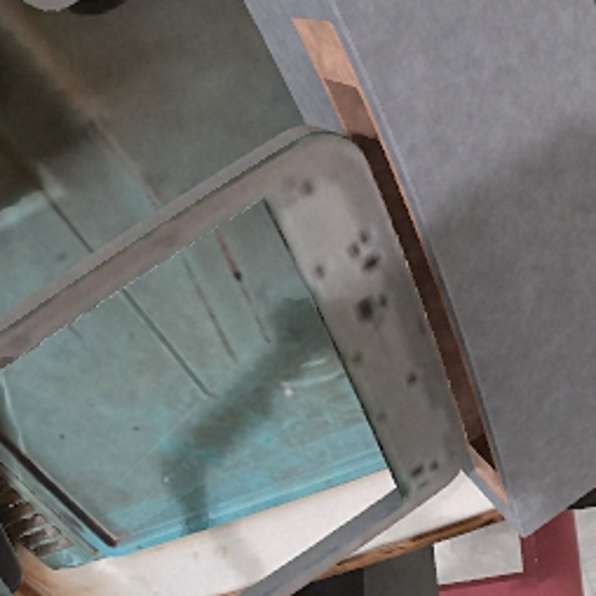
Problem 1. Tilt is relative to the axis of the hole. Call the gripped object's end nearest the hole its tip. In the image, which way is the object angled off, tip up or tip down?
Tip up
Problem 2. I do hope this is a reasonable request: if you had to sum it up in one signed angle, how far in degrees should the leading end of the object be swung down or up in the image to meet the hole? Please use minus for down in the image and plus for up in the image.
-2°
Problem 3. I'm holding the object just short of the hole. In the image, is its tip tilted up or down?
Up
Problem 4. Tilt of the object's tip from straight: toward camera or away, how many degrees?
Away, 3°
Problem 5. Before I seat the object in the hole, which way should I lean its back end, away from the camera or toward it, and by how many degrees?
Away from the camera, by 3 degrees.
